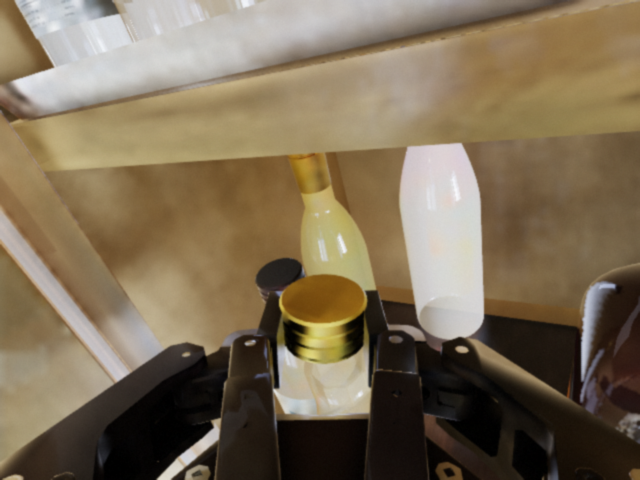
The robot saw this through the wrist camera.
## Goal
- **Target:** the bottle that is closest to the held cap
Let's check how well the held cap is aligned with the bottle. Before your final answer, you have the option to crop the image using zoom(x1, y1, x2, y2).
zoom(190, 230, 440, 480)
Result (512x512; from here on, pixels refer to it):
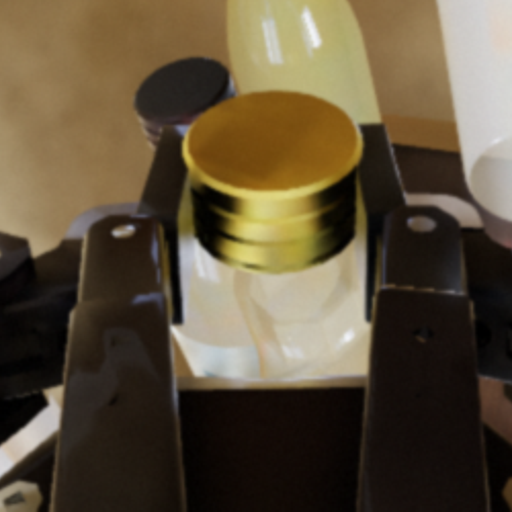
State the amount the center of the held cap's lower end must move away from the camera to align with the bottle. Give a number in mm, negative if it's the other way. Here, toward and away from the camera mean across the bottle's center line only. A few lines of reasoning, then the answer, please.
Bottom at (275, 211), bottle at (300, 270)
Gap along the axis ≈ 29.7 mm
Pushed straight on, it lands at (307, 304)
Its miss has a component of 34.4 px toward the camera
Scale that way ≈ 3.57 px/mm
Offset = 34.4 / 3.57 = 9.6 mm
Answer: 9.6
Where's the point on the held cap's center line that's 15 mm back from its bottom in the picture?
(272, 151)
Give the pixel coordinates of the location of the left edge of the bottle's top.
(233, 294)
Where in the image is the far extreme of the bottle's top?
(283, 221)
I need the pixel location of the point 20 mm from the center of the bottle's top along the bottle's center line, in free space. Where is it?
(279, 210)
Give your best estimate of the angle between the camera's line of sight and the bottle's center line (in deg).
41°
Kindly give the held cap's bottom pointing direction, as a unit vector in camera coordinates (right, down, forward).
[0.04, 0.89, 0.46]
